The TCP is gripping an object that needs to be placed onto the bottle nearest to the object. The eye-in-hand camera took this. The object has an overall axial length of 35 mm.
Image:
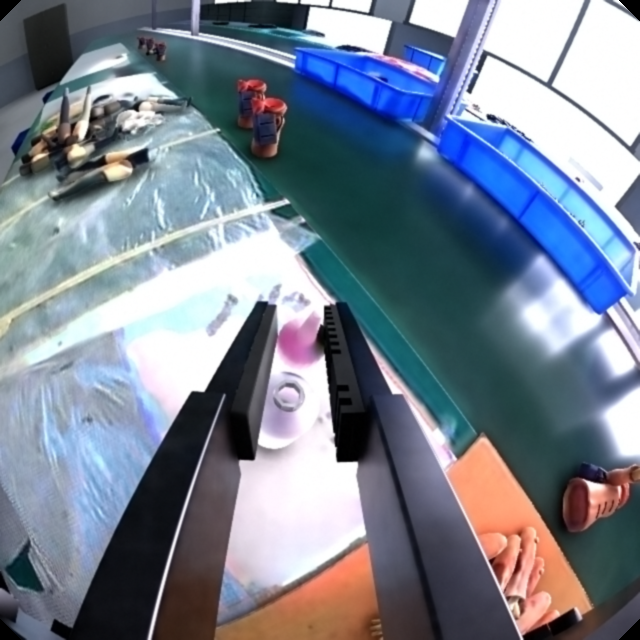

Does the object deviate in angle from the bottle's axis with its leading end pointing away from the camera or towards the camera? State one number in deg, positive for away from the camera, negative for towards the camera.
12

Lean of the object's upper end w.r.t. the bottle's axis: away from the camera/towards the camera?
Towards

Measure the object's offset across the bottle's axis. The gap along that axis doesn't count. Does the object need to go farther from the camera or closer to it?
Closer to the camera, by 8.1 mm.

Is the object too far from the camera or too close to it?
Too far from the camera, by 8.1 mm.

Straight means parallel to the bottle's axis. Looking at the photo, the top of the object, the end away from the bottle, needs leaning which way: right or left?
left

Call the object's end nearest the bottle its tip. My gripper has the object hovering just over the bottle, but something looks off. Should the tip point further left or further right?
Further right.

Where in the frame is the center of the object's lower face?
(299, 347)

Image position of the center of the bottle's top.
(289, 393)

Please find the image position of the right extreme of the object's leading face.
(322, 352)

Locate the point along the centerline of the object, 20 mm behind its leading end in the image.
(307, 330)

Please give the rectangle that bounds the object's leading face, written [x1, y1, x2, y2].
[275, 324, 323, 370]

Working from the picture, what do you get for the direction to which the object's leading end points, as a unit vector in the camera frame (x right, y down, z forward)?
[-0.18, 0.32, 0.93]

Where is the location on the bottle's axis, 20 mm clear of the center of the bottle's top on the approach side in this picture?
(292, 376)

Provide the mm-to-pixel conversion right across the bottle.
2.4

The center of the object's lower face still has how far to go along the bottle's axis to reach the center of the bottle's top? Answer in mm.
28.2 mm

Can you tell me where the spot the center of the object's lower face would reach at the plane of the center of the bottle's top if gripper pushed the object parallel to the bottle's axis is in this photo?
(292, 375)

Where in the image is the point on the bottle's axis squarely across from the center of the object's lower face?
(294, 368)
